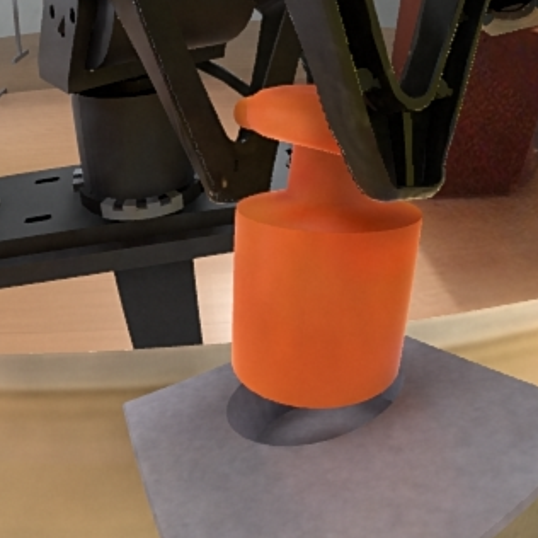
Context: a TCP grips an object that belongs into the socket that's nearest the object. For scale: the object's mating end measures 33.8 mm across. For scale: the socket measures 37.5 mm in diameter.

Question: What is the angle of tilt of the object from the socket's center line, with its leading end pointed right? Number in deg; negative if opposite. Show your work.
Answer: Leading end at [315, 357]
30 mm back along its center line: [321, 209]
If it were straight, that would be at [277, 211]
The difference has a component of 41.4 px right
At about 5.6 px/mm, that's 41.4 / 5.6 = 7.4 mm
Its back end leans asin(7.4 / 30) = 14° that way, so its leading end points left
Final answer: -14
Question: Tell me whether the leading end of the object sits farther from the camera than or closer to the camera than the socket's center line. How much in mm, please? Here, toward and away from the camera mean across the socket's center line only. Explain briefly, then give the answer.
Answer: Leading end at [315, 357], socket at [313, 388]
Gap along the axis ≈ 7.2 mm
Pushed straight in, it lands at [324, 387]
Its miss has a component of 1.5 px closer to the camera
Scale that way ≈ 2.43 px/mm
Offset = 1.5 / 2.43 = 0.6 mm
Final answer: closer, 0.6 mm
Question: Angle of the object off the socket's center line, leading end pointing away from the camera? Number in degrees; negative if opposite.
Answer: 6
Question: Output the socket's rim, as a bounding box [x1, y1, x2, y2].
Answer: [226, 345, 404, 446]
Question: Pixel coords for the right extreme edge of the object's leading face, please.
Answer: [395, 352]
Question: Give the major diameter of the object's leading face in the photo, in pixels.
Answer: 167 px
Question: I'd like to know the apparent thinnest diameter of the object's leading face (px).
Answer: 88 px
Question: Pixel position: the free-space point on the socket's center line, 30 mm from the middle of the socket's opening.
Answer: [276, 251]
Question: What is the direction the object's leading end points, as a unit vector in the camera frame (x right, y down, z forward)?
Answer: [-0.05, 0.97, 0.26]
